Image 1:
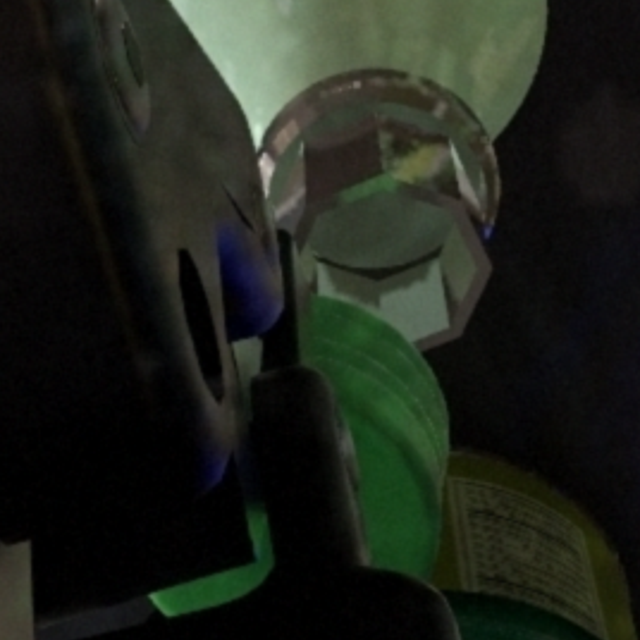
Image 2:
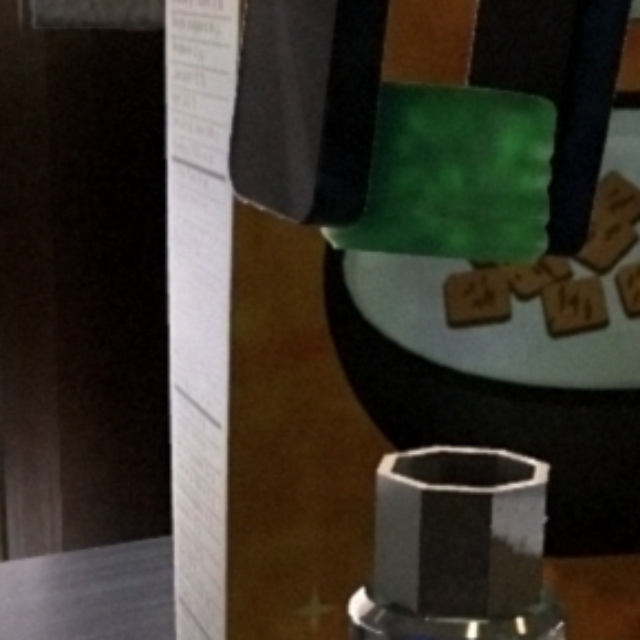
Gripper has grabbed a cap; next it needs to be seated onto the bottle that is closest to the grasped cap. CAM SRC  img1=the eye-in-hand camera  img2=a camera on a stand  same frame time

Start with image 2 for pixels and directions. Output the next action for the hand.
Tilt the cap's back end 2° to the left and 7° toward the viewer, pivoting on its leading end. Move the cap 4.4 mm to the right and 7.7 mm toward the viewer. Then push it straight on.
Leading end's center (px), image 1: [298, 420]
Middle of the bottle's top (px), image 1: [384, 271]
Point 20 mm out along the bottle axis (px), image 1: [396, 380]
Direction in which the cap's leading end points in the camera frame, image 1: [0.08, -0.34, 0.94]
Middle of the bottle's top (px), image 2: [464, 468]
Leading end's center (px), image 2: [433, 255]
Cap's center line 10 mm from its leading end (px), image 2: [439, 166]
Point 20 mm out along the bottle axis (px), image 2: [470, 294]
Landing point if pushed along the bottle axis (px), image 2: [427, 451]
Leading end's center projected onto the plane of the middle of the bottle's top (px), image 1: [294, 291]
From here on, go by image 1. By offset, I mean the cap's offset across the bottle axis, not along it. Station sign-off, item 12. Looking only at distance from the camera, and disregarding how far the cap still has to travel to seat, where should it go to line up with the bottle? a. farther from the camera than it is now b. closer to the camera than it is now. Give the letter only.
b
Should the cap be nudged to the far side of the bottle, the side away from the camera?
No
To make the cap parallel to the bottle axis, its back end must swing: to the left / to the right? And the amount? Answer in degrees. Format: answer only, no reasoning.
6° right
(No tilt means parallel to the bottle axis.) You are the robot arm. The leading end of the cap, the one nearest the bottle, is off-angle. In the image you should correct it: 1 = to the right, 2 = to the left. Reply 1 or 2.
2
